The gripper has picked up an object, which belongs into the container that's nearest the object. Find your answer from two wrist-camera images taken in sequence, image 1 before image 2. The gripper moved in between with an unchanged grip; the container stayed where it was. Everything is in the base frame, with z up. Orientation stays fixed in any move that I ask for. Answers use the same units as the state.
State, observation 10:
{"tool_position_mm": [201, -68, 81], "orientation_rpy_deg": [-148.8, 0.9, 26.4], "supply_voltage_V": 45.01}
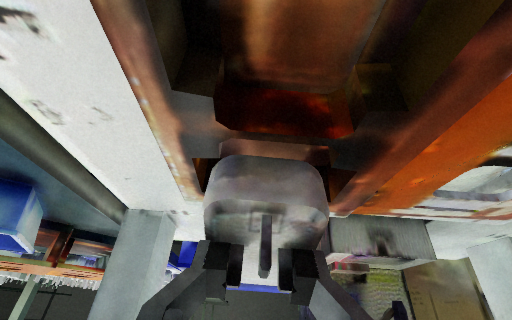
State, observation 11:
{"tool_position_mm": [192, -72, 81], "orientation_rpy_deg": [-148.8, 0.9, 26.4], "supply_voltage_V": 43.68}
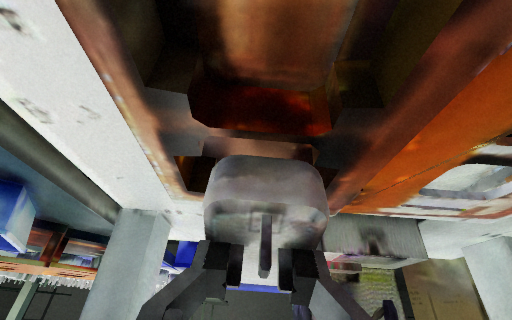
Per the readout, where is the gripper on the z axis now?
81 mm
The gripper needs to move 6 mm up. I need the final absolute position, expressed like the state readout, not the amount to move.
[192, -72, 87]
